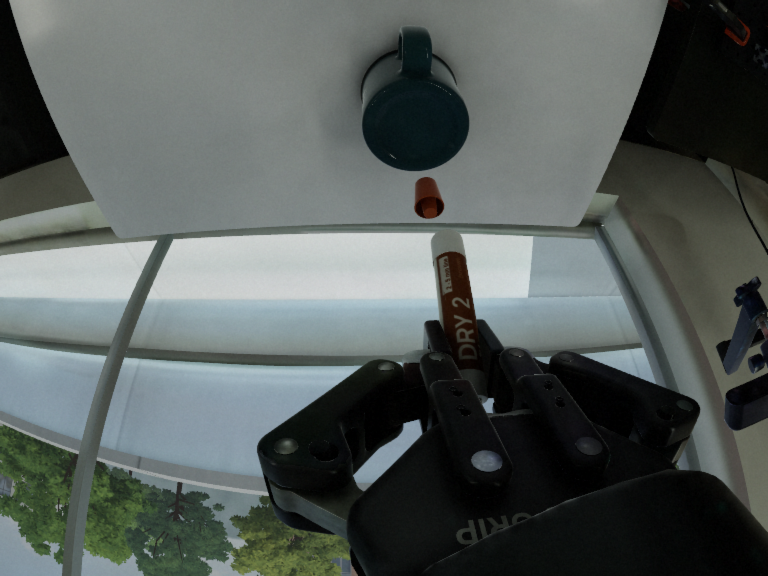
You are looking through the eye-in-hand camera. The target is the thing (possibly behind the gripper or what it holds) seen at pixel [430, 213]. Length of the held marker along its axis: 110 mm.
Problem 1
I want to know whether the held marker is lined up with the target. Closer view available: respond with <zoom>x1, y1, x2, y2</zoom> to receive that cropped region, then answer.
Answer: <zoom>390, 180, 520, 310</zoom>
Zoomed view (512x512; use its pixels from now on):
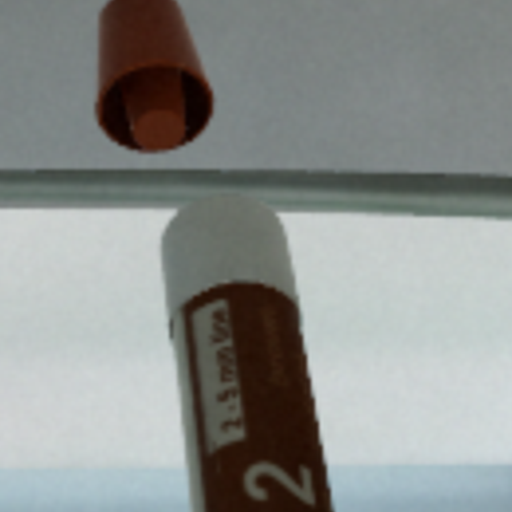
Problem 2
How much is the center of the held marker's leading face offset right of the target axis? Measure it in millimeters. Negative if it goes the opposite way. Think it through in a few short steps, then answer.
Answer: Leading end at (222, 237), target at (159, 131)
Gap along the axis ≈ 28.5 mm
Pushed straight on, it lands at (196, 105)
Its miss has a component of 41.5 px right
Scale that way ≈ 6.49 px/mm
Offset = 41.5 / 6.49 = 6.4 mm
So: 6.4
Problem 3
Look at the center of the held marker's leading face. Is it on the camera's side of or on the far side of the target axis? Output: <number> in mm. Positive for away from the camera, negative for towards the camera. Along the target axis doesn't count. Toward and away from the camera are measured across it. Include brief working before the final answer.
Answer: Leading end at (222, 237), target at (159, 131)
Gap along the axis ≈ 28.5 mm
Pushed straight on, it lands at (196, 105)
Its miss has a component of 19.1 px towards the camera
Scale that way ≈ 4.9 px/mm
Offset = 19.1 / 4.9 = 3.9 mm
So: -3.9
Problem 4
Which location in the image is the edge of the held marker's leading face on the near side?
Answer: (214, 191)
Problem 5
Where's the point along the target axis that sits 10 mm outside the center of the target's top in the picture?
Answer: (166, 174)
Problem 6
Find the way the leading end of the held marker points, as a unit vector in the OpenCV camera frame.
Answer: [0.00, -0.79, 0.61]
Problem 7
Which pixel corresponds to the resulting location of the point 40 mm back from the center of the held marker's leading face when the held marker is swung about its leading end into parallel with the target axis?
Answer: (263, 473)
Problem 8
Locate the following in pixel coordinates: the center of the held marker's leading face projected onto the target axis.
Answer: (180, 263)
